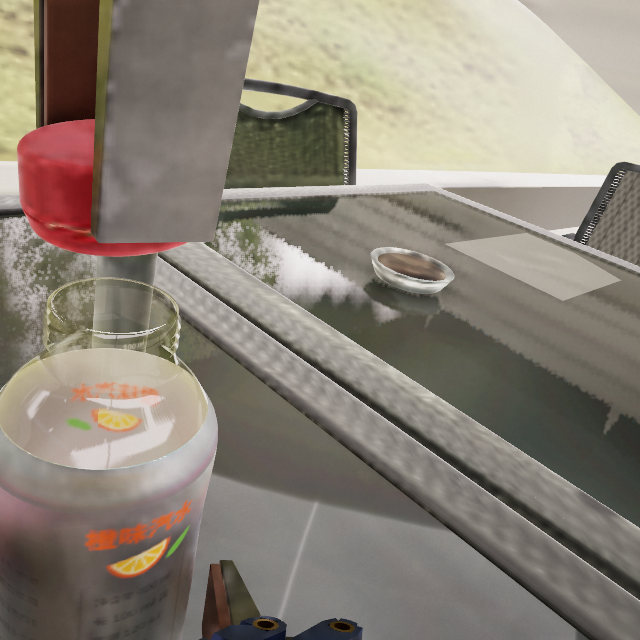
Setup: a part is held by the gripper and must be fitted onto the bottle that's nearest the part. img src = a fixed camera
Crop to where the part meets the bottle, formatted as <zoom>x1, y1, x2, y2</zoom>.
<zoom>0, 170, 240, 410</zoom>
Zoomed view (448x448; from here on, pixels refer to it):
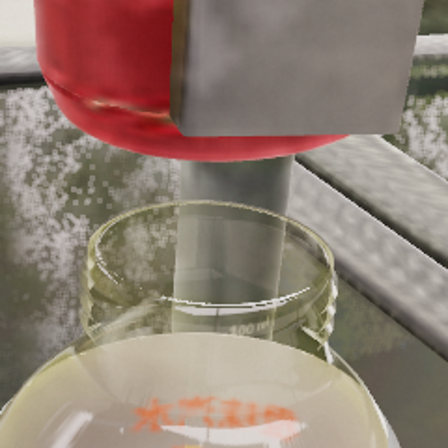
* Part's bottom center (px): (232,95)
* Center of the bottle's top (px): (215,249)
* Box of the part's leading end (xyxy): [57, 39, 391, 167]
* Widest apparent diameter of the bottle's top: 247 px
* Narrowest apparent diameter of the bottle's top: 108 px
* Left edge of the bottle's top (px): (87,240)
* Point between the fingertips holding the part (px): (217,33)
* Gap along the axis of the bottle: 21.5 mm
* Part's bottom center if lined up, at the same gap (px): (227,91)
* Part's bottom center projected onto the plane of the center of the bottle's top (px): (220,255)

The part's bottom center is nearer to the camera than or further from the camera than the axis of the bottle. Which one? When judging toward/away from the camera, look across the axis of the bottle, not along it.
Nearer

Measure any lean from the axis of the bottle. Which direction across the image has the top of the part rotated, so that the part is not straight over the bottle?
Left

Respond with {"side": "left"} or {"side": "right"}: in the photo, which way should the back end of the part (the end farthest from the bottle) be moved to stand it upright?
{"side": "right"}

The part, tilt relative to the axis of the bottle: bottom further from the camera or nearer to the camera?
Further

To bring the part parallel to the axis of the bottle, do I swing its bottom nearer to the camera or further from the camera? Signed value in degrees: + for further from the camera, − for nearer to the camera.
-4
